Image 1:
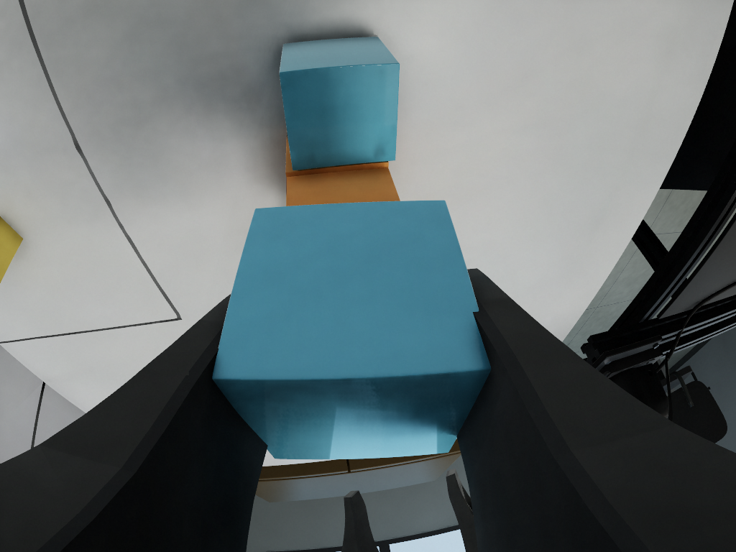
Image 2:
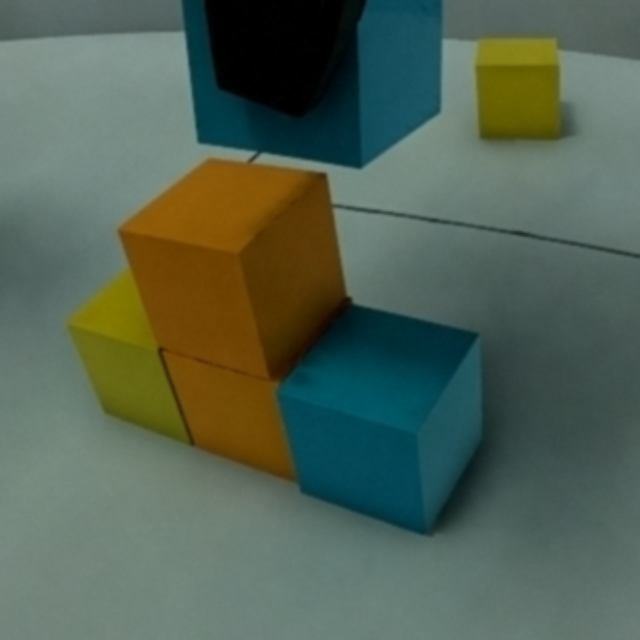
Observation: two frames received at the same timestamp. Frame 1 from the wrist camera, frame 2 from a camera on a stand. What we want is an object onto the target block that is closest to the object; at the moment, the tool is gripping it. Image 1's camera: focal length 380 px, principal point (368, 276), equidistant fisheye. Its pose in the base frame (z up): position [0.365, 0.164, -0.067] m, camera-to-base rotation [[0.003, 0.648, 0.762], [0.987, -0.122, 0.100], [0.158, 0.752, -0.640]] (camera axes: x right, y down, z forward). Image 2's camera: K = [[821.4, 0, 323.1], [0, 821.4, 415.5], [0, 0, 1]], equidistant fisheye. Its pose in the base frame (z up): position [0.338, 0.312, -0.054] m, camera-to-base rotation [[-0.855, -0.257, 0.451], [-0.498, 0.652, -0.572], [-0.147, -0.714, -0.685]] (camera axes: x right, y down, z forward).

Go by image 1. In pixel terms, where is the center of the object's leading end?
(353, 269)
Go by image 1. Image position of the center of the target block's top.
(342, 118)
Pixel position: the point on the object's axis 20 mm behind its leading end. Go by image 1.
(355, 339)
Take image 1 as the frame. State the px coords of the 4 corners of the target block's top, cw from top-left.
(278, 72), (400, 62), (396, 161), (292, 171)
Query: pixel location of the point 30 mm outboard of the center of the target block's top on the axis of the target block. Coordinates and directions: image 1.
(353, 162)
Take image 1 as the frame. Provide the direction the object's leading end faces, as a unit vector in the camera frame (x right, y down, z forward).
[-0.04, -0.73, 0.69]
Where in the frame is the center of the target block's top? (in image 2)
(379, 361)
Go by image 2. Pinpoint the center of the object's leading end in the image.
(323, 125)
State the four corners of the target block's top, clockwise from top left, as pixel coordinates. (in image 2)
(348, 301), (481, 332), (416, 433), (273, 391)
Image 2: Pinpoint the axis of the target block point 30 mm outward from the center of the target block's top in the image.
(366, 264)
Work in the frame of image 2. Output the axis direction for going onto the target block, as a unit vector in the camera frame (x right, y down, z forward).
[0.15, 0.71, 0.68]
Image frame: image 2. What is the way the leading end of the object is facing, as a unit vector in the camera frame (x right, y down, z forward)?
[0.04, 0.77, 0.63]
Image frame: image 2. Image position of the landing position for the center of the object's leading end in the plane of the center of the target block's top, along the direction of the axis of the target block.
(358, 343)
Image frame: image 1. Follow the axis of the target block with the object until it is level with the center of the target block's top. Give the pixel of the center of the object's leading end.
(331, 141)
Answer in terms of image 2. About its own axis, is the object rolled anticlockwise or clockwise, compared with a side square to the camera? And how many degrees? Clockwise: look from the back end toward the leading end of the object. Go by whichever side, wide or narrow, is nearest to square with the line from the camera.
31° clockwise
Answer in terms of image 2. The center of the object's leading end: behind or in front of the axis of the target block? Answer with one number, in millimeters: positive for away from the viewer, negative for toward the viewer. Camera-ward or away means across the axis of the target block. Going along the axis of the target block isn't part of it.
8
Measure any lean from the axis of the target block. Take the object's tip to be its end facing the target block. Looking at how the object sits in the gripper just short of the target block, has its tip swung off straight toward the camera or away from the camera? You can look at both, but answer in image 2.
Its tip has swung 4° toward the camera.
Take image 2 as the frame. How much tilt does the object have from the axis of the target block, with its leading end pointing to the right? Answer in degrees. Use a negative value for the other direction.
-6
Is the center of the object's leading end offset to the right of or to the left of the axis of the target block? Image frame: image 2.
left
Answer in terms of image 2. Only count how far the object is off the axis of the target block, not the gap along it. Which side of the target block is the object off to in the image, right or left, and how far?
Left, 5 mm
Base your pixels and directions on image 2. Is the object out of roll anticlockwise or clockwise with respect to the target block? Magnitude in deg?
1° anticlockwise
